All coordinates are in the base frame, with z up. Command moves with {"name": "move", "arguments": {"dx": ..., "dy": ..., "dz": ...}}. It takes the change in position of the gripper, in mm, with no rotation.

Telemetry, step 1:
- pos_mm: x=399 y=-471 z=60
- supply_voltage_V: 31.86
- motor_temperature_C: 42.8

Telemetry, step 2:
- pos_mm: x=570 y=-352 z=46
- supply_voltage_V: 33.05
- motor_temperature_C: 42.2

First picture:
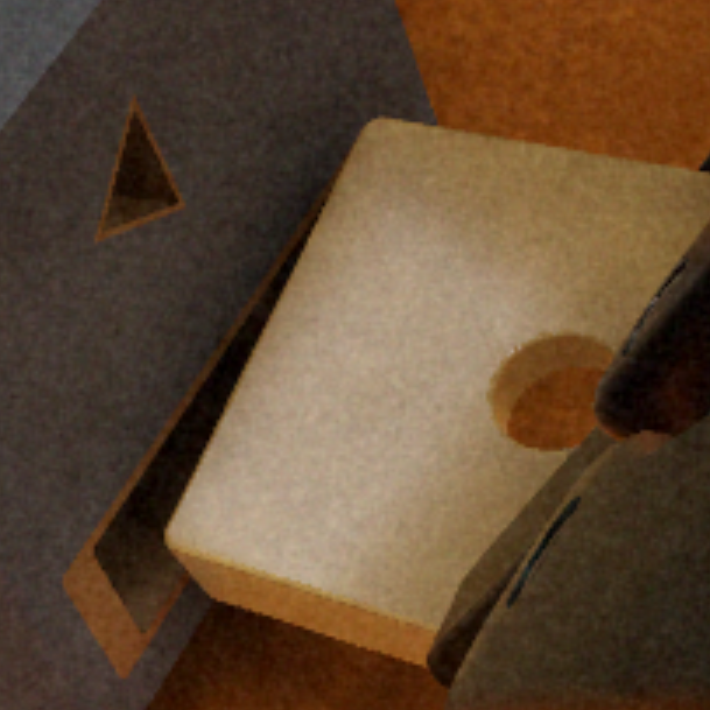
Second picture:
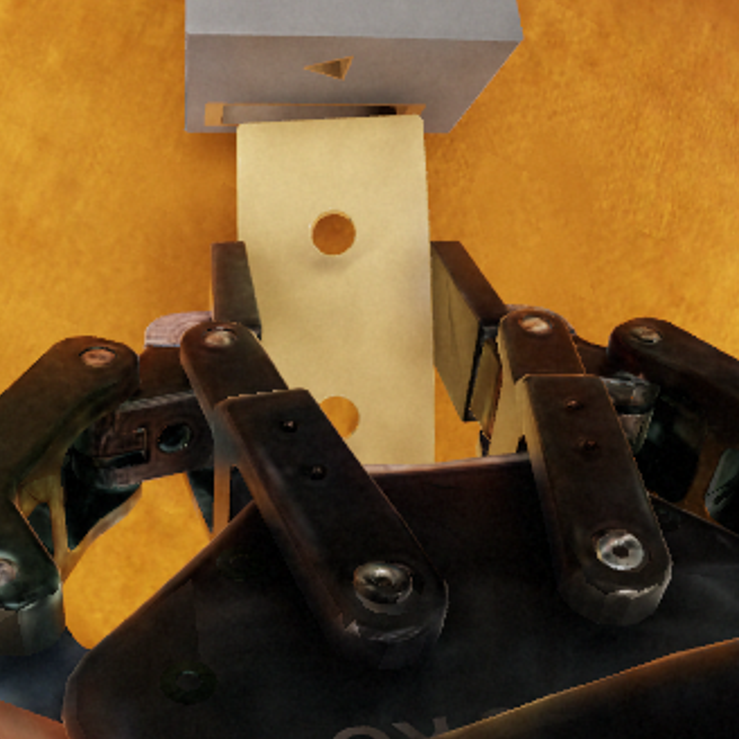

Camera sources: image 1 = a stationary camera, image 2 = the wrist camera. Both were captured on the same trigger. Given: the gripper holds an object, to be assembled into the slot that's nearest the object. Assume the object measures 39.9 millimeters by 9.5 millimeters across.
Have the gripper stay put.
{"name": "move", "arguments": {"dx": 0, "dy": 0, "dz": 0}}
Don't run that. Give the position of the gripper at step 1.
x=399 y=-471 z=60
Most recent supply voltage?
33.05 V
